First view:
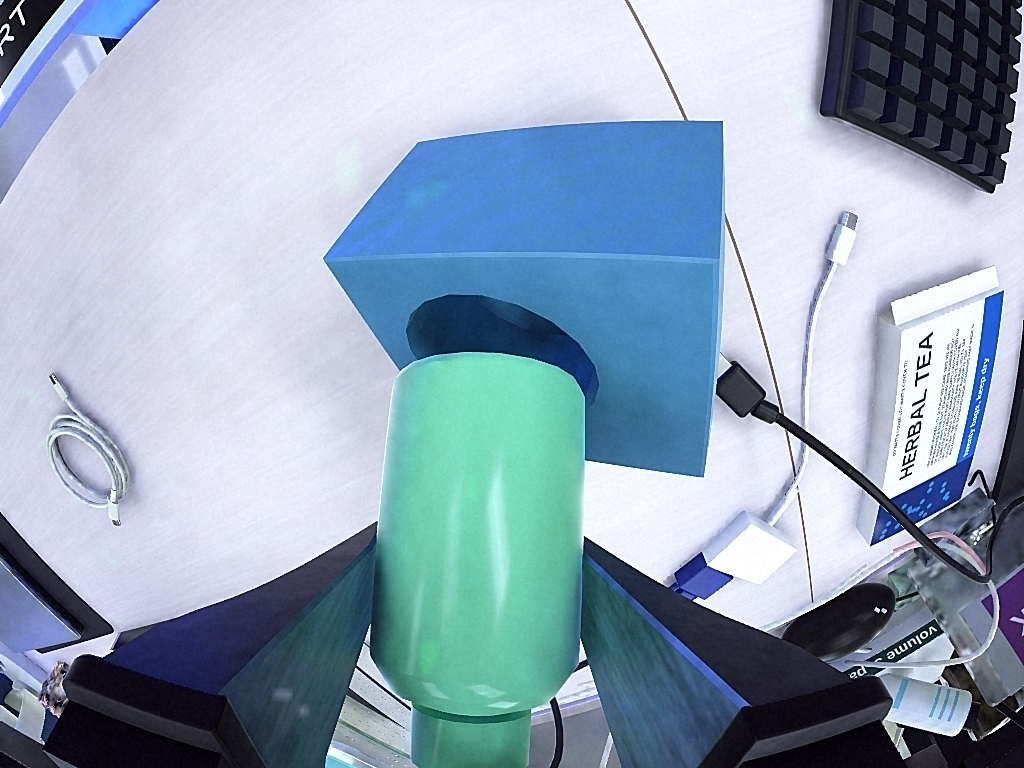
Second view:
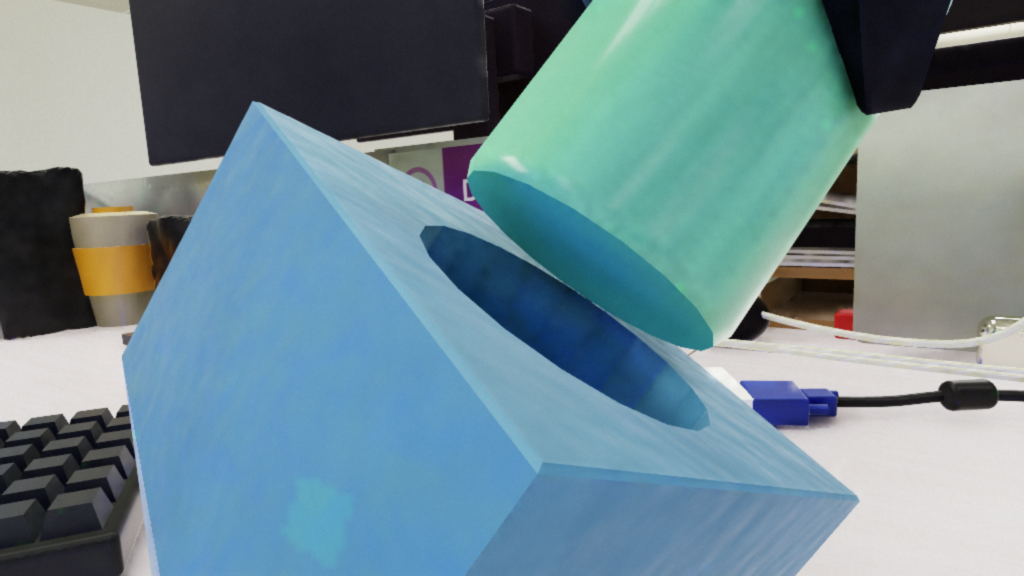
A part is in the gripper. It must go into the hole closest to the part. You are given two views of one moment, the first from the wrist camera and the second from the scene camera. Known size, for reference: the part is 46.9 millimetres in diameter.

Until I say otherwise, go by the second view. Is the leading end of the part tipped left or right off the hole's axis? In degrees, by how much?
1° left
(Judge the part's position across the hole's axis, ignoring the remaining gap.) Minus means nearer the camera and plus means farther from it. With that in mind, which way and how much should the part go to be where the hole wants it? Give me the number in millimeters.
+1.2 mm
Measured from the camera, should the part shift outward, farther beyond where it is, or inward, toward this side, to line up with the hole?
Outward
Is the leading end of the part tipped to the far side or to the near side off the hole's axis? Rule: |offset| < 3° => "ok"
near side
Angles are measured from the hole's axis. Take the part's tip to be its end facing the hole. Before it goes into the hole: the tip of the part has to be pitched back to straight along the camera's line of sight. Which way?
Away from the lens
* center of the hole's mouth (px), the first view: (499, 366)
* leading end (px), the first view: (488, 388)
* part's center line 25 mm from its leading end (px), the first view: (482, 488)
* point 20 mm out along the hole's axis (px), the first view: (472, 431)
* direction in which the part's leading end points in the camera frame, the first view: [0.04, -0.94, 0.34]
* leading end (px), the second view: (584, 265)
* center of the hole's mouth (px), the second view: (566, 317)
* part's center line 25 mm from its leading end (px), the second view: (673, 140)
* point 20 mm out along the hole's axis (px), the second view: (639, 211)
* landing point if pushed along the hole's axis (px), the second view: (553, 310)
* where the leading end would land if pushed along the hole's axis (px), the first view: (500, 361)
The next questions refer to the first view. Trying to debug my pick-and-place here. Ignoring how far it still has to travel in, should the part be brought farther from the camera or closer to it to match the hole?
Farther
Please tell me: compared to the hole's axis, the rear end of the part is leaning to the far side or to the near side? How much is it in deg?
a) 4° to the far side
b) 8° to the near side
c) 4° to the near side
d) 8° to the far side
d
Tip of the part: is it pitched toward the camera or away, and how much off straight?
Toward, 8°
